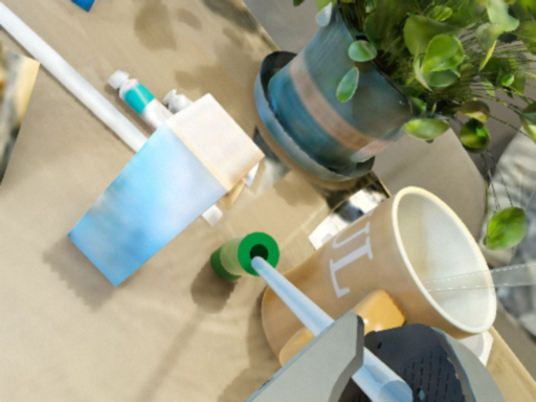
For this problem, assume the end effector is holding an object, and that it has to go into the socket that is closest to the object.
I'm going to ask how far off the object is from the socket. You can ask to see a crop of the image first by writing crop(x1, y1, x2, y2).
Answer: crop(200, 190, 310, 300)
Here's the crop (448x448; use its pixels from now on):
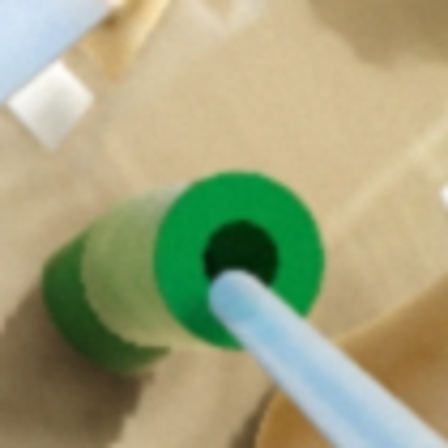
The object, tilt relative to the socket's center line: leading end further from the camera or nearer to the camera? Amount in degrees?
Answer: Further, 10.0°
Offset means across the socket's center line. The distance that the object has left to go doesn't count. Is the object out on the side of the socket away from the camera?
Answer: No
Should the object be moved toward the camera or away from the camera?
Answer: away from the camera
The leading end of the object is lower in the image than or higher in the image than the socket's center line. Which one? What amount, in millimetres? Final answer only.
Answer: Lower, 5 mm
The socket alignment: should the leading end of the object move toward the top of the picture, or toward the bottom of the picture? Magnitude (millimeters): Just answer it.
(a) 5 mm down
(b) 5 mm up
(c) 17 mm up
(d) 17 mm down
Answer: b
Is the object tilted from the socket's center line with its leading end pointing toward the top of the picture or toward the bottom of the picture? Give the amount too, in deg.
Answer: Up, 8.6°
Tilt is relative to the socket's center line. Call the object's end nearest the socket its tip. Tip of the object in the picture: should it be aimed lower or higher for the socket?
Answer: lower
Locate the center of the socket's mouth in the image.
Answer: [241, 259]
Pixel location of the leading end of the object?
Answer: [235, 297]
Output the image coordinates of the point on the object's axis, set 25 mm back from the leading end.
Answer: [264, 325]
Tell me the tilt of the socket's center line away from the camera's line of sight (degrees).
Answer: 18.3°
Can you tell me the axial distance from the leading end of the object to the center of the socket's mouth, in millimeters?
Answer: 5 mm
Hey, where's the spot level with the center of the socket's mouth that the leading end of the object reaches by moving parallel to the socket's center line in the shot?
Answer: [225, 297]
